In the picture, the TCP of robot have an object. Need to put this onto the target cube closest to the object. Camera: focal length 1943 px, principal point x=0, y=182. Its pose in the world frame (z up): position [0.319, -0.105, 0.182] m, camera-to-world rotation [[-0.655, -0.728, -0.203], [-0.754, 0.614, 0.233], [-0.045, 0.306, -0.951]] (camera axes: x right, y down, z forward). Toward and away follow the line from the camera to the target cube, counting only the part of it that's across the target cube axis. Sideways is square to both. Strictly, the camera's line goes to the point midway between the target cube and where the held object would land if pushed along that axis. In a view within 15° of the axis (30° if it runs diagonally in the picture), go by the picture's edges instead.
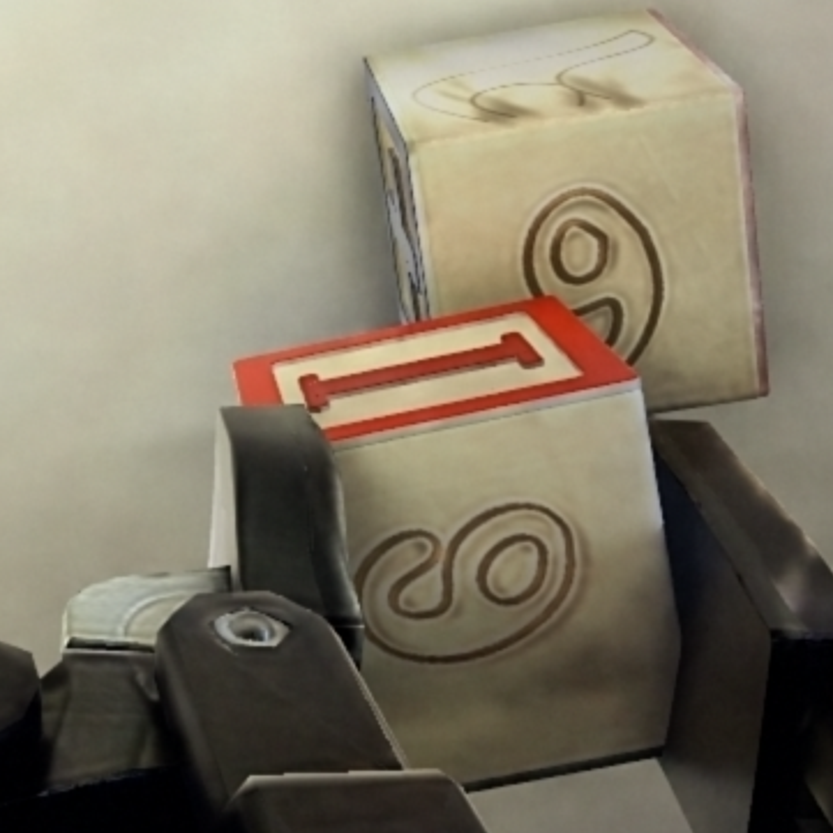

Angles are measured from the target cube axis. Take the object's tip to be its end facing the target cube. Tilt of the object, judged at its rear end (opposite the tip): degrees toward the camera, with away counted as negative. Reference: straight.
7.5°

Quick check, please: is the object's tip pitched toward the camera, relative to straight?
No

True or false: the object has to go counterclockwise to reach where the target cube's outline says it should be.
False.

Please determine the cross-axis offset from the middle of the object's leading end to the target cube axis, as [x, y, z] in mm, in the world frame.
[4.3, -23.8, 0.0]

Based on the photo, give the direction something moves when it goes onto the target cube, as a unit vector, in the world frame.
[0.00, 0.00, -1.00]

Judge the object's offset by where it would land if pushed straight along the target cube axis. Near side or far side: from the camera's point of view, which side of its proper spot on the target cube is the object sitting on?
Far side

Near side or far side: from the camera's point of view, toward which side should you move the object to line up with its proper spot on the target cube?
Near side

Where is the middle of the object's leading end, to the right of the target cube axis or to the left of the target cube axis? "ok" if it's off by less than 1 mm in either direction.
Left

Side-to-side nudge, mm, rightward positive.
22 mm

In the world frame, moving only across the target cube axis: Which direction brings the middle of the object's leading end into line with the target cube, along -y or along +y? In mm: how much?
-y, 24 mm

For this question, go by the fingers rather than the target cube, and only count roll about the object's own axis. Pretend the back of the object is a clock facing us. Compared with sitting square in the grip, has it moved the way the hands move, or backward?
It has moved backward, 12.9°.

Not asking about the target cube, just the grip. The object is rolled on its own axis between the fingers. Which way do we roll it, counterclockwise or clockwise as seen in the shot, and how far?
Clockwise, 12.9°

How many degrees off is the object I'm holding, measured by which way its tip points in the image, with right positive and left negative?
-4.2°

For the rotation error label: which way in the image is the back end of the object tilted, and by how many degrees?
Right, 4.2°

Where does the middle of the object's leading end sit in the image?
x=419, y=485

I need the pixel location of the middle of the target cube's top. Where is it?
x=591, y=274

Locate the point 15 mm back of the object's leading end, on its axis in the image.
x=450, y=541

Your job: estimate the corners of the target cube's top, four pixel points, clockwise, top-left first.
x=403, y=142, x=749, y=86, x=772, y=401, x=443, y=449

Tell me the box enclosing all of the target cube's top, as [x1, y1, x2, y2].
[403, 86, 772, 449]

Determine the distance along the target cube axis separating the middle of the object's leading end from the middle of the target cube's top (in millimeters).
6 mm

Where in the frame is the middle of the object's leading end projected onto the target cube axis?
x=606, y=296

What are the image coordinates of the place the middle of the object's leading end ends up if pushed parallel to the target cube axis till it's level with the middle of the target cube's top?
x=410, y=458
